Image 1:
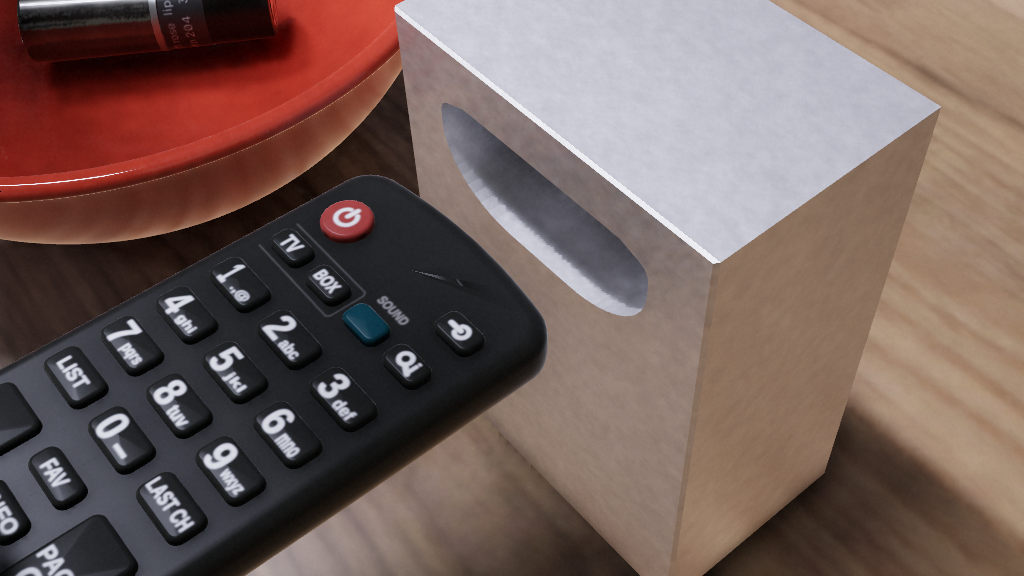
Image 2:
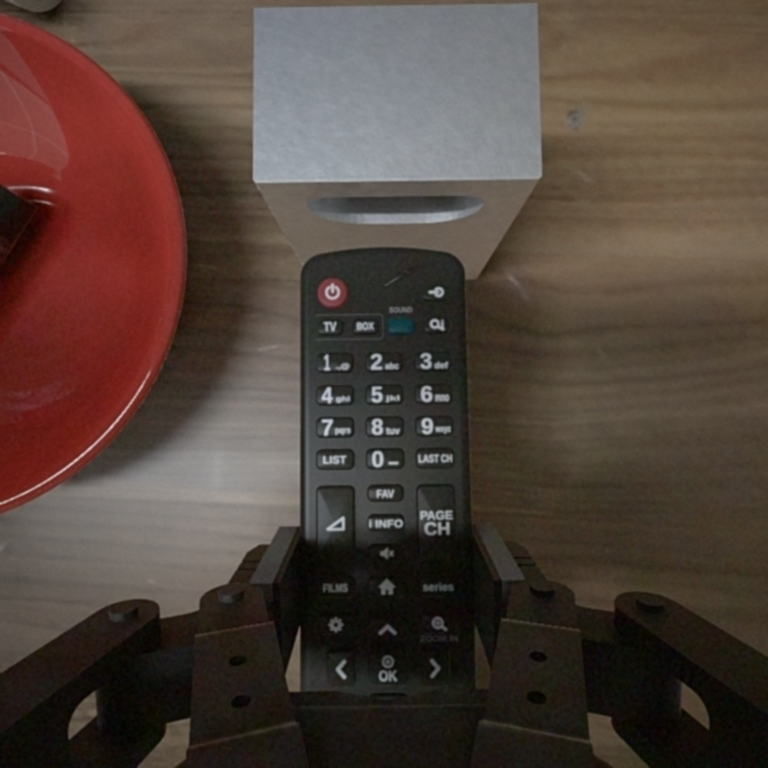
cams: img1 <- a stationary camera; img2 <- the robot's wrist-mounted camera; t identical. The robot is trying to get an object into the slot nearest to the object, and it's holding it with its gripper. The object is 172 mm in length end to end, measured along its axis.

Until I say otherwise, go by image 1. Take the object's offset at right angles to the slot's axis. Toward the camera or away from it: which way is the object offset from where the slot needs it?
Away

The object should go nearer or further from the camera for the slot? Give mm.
Nearer, 7 mm.

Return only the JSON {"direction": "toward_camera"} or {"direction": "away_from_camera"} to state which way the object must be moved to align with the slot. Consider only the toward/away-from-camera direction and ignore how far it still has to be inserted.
{"direction": "toward_camera"}
